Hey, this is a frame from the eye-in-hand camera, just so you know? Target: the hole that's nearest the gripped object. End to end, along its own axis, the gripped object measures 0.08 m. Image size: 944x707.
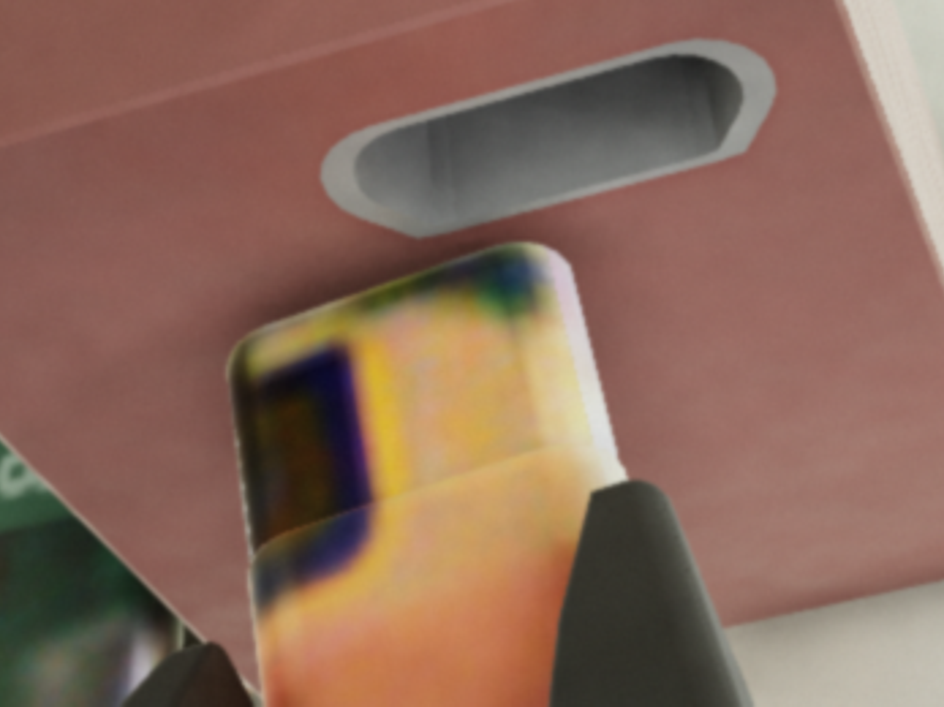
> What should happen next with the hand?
Swing the gripped object's back end 5° left, pivoting on its leading end. Move the gripped object 0.010 m right and 0.012 m toward the camera. Then guide it straight in.
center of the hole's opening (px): (549, 143)
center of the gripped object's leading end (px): (400, 318)
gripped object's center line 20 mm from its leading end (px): (455, 615)
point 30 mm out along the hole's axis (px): (611, 623)
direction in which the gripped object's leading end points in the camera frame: [-0.15, -0.72, 0.68]
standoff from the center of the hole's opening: 0.003 m
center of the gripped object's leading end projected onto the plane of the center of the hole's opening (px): (397, 277)
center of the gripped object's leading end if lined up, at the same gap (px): (555, 184)
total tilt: 5°
